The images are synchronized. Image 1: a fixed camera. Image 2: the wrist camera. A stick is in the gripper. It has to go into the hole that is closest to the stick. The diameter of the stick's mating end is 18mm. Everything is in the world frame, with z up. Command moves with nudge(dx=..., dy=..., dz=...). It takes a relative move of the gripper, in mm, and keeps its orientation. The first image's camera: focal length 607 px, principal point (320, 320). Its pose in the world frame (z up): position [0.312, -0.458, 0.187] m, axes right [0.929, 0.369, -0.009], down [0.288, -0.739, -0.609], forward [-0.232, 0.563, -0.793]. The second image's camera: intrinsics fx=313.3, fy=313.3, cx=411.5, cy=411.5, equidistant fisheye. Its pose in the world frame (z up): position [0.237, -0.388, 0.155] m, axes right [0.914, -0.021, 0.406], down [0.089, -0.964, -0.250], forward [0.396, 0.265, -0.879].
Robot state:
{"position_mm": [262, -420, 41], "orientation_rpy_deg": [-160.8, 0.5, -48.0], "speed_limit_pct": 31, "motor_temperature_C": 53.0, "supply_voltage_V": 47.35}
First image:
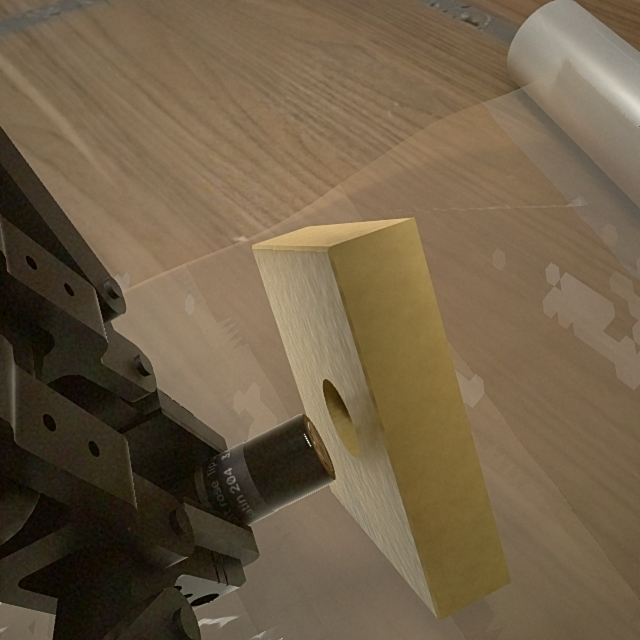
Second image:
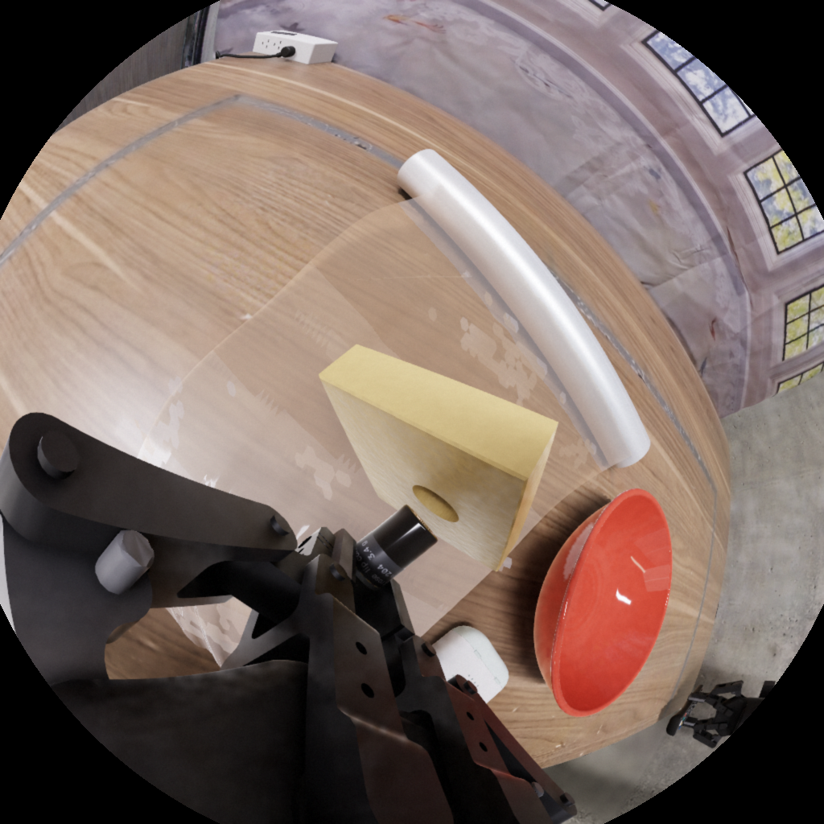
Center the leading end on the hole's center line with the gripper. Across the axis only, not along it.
nudge(dx=-2, dy=2, dz=5)
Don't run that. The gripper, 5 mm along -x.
nudge(dx=-5, dy=0, dz=0)
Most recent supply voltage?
47.35 V
